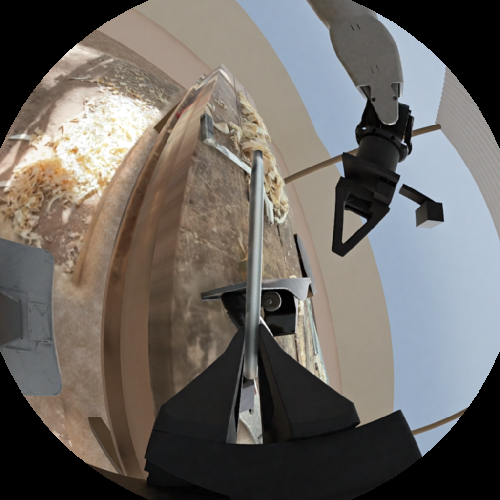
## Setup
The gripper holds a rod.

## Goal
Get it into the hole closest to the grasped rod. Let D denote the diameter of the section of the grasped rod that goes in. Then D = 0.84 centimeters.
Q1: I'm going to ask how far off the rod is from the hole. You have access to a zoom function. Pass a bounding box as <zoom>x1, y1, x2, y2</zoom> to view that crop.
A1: <zoom>190, 290, 290, 390</zoom>
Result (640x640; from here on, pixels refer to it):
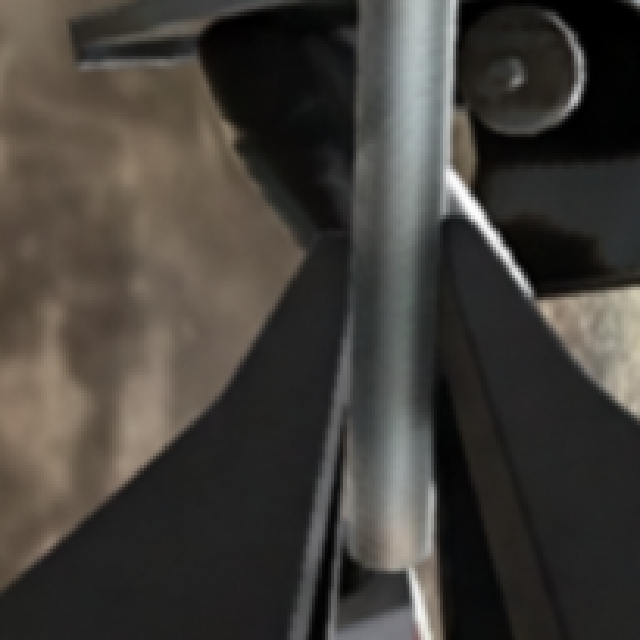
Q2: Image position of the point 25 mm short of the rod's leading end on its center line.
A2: (396, 346)
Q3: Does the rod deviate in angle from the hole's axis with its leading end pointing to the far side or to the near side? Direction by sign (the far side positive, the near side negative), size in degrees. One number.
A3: 0
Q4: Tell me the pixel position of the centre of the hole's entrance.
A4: (303, 568)
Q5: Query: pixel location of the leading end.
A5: (388, 553)
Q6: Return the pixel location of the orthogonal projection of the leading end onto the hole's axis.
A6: (303, 541)
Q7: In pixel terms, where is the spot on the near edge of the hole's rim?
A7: (301, 604)
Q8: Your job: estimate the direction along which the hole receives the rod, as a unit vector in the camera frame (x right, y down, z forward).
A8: [-0.02, 1.00, -0.06]
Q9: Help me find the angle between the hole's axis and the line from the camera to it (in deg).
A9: 53
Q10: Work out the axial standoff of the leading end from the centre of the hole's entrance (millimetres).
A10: 4
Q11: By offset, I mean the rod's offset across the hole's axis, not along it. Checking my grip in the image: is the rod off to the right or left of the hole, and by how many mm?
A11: Right, 9 mm
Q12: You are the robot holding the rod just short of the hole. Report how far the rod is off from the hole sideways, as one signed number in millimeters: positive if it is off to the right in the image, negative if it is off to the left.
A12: +9 mm
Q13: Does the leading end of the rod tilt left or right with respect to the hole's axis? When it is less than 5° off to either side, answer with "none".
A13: none
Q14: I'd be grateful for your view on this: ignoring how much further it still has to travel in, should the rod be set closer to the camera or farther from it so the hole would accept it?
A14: farther
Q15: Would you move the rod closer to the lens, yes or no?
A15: No
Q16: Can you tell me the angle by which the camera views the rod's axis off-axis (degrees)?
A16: 54
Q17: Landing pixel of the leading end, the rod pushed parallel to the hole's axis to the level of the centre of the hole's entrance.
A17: (387, 580)
